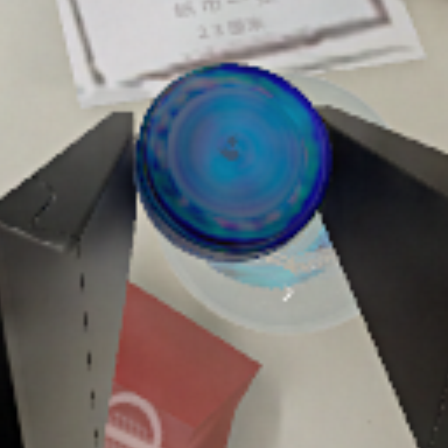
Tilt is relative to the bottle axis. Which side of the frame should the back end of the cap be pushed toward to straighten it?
Left
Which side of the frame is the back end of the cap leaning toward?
Right
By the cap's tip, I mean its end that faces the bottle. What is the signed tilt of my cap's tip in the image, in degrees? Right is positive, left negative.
-6°
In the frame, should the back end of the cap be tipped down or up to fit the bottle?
down
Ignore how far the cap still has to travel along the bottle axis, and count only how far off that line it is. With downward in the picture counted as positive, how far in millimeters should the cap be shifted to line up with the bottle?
+5.3 mm
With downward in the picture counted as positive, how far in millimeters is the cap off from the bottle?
-5.3 mm
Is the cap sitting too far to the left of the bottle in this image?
Yes
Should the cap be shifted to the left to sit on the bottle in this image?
No
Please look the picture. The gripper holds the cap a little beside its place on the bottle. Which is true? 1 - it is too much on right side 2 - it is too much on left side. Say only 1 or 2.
2
